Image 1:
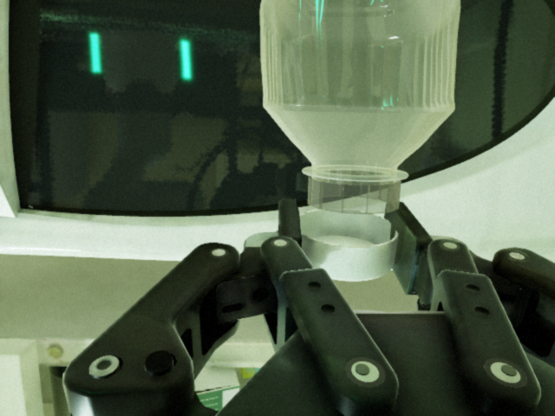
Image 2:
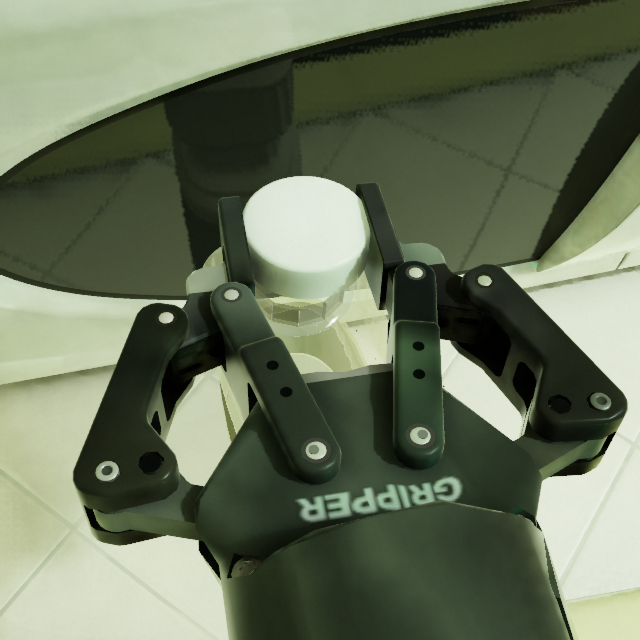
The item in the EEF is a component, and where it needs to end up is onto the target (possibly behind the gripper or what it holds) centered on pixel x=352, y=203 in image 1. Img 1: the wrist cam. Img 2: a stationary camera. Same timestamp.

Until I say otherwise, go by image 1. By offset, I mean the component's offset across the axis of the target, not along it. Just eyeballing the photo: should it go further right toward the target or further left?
It should go further right.
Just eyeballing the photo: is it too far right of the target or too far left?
It's too far left.
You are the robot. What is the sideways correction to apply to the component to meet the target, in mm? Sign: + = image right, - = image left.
+2.1 mm
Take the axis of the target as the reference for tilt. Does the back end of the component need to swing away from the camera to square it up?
No
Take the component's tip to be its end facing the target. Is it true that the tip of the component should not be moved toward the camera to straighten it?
Yes
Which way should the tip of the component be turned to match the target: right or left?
Left
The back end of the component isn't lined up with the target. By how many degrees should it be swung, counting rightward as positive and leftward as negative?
+2°
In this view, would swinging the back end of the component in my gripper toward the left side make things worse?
Yes
